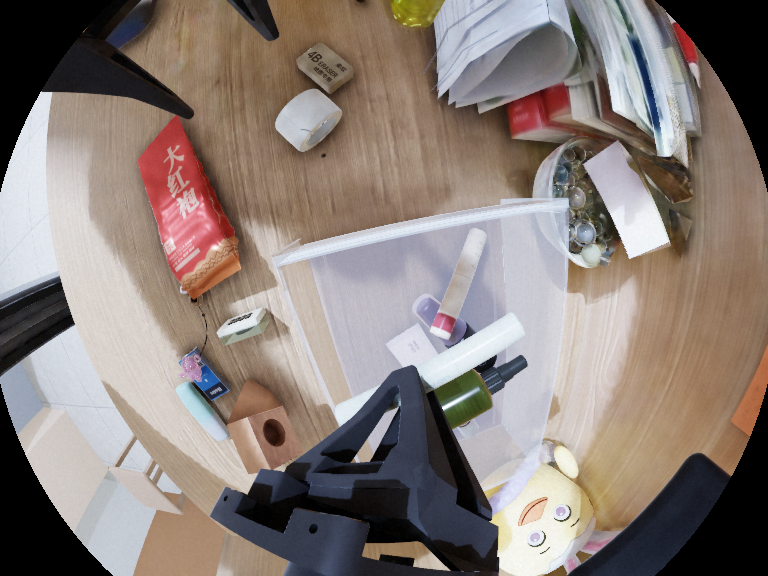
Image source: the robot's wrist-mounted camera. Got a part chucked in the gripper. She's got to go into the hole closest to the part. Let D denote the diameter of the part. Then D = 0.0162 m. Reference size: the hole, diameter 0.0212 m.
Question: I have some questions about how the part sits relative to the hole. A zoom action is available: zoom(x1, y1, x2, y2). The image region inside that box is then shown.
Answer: zoom(230, 330, 400, 500)
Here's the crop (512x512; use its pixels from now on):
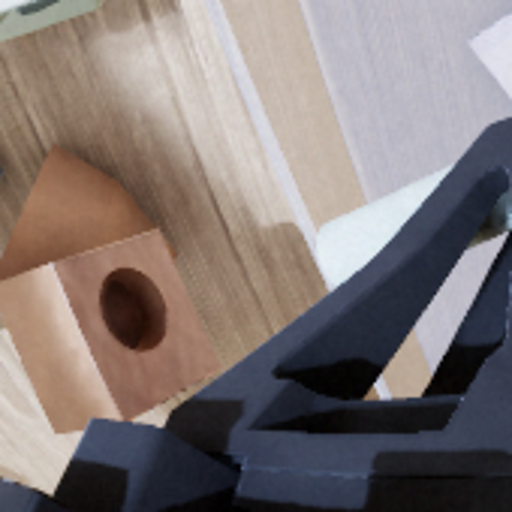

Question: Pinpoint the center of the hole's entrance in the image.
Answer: (134, 309)

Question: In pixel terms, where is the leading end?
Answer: (342, 260)

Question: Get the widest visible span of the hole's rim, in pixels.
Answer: 88 px

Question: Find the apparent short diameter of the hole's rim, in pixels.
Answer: 63 px

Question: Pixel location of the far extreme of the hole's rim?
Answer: (164, 300)

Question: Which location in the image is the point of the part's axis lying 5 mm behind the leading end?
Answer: (361, 251)

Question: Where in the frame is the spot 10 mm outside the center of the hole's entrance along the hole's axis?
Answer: (161, 301)

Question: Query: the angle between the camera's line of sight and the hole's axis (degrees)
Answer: 42 degrees

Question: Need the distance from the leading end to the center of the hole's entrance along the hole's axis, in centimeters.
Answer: 6.26 cm

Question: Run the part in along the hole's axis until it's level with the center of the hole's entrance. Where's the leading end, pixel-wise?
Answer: (141, 323)

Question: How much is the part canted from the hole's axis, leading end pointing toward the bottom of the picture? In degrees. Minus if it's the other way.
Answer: 3
